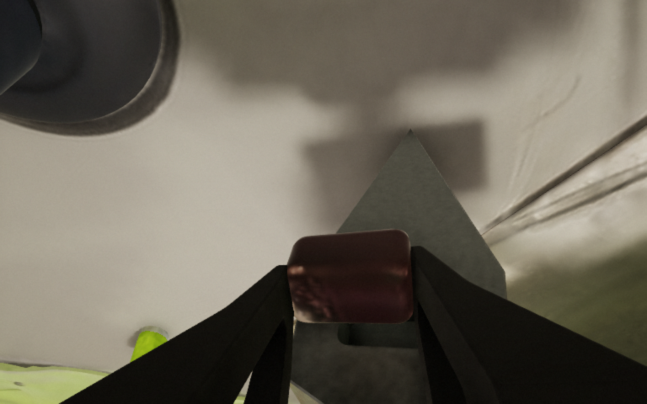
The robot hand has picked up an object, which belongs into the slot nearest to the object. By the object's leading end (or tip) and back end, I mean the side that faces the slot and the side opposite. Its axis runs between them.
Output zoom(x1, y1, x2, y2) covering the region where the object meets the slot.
zoom(210, 104, 510, 404)
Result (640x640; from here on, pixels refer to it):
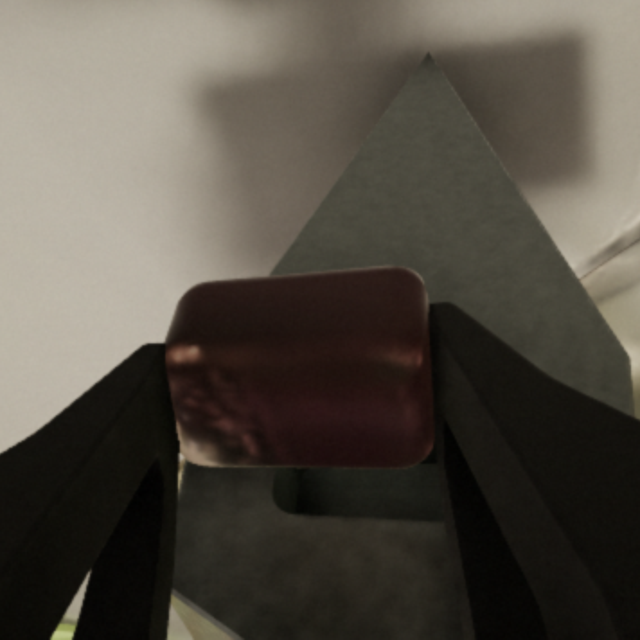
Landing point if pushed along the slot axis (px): (329, 485)
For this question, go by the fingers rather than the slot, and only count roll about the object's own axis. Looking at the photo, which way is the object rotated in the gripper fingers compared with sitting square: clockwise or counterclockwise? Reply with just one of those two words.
clockwise
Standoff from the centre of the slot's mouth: 13.5 mm
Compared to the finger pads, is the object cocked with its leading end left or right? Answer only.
Right
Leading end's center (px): (309, 432)
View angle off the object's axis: 43.3°
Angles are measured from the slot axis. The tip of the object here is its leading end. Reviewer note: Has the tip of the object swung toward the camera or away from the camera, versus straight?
The tip has swung 9.2° toward the camera.
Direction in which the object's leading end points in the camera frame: [0.23, 0.78, 0.58]
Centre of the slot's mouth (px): (398, 466)
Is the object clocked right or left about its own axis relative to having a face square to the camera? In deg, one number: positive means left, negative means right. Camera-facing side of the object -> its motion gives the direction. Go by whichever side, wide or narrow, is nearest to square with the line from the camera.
20.7
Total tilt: 9.4°
